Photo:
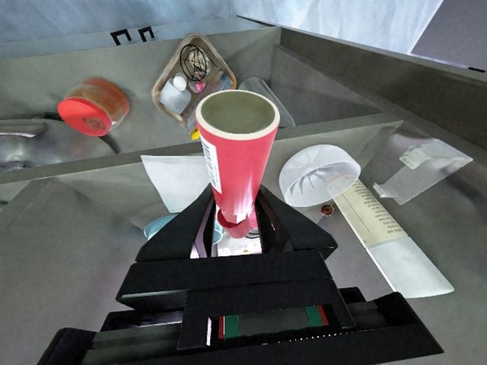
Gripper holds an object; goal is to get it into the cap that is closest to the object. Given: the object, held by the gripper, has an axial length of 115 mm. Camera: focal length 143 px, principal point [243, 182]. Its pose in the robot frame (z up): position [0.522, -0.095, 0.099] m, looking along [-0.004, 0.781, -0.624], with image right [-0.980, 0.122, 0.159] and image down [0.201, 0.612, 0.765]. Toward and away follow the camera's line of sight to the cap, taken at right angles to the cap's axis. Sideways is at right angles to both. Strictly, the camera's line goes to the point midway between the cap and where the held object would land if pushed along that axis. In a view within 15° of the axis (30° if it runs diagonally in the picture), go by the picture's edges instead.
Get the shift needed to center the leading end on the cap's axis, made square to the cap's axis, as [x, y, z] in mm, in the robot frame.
[5.4, 0.5, -1.1]
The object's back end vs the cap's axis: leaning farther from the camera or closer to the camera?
Closer
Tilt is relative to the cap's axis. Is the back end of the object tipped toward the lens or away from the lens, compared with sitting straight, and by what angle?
Toward the lens, 14.1°
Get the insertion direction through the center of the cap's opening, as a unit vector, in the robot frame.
[-0.08, 1.00, 0.04]
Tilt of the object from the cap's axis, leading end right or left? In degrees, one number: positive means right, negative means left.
-10.2
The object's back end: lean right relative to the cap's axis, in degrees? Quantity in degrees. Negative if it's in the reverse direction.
10.2
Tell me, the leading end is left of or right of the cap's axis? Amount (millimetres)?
Right, 4.8 mm
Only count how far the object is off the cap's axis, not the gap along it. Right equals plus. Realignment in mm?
-4.8 mm
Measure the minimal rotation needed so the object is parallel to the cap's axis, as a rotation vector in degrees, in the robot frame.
[10, 0, 14]
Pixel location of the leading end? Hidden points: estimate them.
[234, 210]
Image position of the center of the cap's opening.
[231, 213]
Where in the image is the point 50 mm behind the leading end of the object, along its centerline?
[235, 187]
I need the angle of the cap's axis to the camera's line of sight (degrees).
32.1°
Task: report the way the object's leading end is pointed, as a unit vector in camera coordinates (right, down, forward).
[-0.06, 0.54, 0.84]
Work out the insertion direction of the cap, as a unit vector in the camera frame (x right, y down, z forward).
[0.21, 0.62, 0.75]
